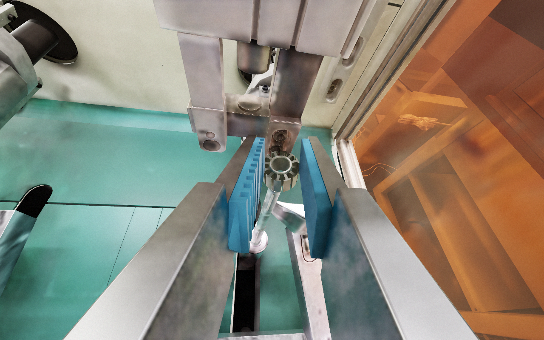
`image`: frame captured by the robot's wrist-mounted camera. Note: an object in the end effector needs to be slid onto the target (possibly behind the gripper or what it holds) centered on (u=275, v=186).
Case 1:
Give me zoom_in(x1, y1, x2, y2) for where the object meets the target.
zoom_in(230, 140, 330, 240)
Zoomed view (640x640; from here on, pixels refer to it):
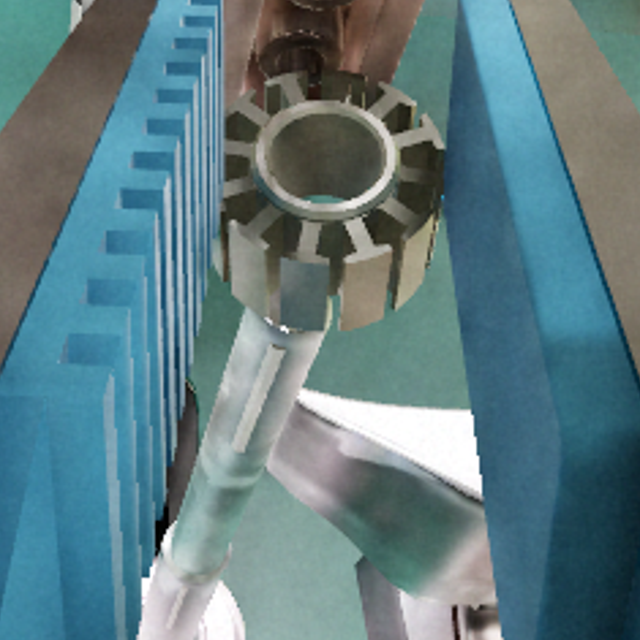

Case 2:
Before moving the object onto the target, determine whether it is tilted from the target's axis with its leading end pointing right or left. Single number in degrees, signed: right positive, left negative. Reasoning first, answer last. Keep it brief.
Leading end at [321, 240]
10 mm back along its center line: [325, 165]
If it were straight, that would be at [348, 171]
The difference has a component of 23.6 px left
At about 13.85 px/mm, that's 23.6 / 13.85 = 1.7 mm
Its back end leans asin(1.7 / 10) = 10° that way, so its leading end points right
Answer: +10

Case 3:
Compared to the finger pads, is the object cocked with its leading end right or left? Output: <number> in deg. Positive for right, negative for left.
-1

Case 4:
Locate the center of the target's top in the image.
[293, 300]

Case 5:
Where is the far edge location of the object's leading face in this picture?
[353, 156]

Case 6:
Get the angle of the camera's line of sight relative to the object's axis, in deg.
33°

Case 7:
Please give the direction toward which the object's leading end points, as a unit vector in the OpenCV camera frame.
[0.00, 0.57, 0.82]

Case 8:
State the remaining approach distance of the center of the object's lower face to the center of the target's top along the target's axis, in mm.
10.8 mm

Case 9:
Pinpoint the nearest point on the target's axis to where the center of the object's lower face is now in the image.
[317, 236]

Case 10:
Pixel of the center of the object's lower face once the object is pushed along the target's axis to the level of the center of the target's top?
[296, 303]
